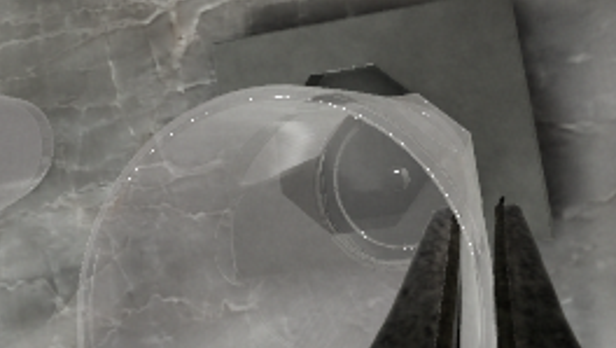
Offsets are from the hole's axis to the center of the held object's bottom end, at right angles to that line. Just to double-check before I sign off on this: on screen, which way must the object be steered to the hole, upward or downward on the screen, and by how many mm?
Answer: Upward, 10.5 mm
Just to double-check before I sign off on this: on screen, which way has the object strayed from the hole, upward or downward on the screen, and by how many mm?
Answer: Downward, 10.5 mm
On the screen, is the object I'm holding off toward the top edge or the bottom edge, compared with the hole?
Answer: bottom
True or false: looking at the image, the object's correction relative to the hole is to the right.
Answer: False
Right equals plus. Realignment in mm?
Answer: -19.6 mm
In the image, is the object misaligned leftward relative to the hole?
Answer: No
